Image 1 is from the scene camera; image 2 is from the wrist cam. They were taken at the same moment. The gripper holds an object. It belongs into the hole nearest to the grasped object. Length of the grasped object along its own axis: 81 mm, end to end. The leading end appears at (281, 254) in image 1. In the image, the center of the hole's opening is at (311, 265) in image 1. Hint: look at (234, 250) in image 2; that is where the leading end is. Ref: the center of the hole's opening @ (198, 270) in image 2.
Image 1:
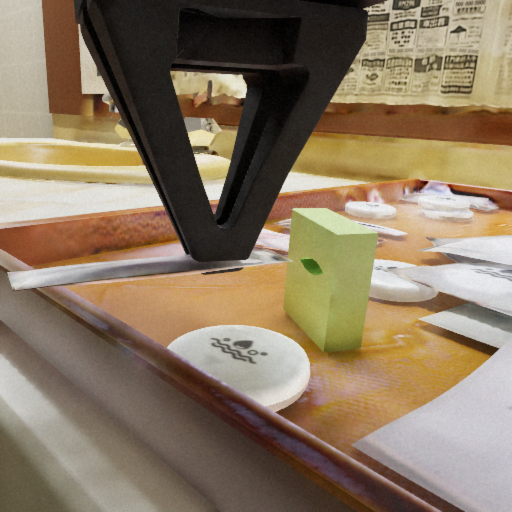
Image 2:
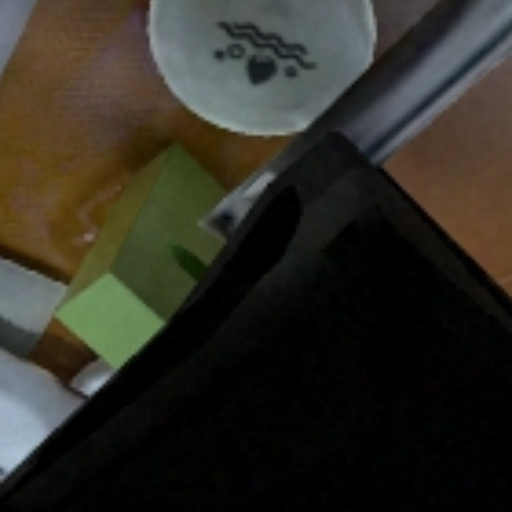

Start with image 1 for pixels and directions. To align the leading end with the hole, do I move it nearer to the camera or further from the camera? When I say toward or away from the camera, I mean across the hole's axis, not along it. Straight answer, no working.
further

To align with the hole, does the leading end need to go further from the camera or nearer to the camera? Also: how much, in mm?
further, 3 mm

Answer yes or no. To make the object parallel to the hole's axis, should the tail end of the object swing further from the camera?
yes

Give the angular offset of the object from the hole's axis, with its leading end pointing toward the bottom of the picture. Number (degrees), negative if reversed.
-2

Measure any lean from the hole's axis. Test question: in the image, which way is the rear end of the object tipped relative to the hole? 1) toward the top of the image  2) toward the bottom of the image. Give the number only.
2

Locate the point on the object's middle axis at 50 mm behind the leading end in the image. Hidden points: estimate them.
(129, 269)

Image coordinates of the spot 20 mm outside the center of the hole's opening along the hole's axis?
(257, 269)

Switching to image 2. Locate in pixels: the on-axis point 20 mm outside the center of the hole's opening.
(275, 214)

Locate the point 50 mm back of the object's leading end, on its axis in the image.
(437, 62)

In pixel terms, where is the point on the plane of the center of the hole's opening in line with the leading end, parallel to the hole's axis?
(186, 284)

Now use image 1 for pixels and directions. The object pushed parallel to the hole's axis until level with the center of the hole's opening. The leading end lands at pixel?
(314, 253)

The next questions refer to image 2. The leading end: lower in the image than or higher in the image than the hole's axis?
lower

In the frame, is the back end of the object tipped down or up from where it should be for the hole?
up

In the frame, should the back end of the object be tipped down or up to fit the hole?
down
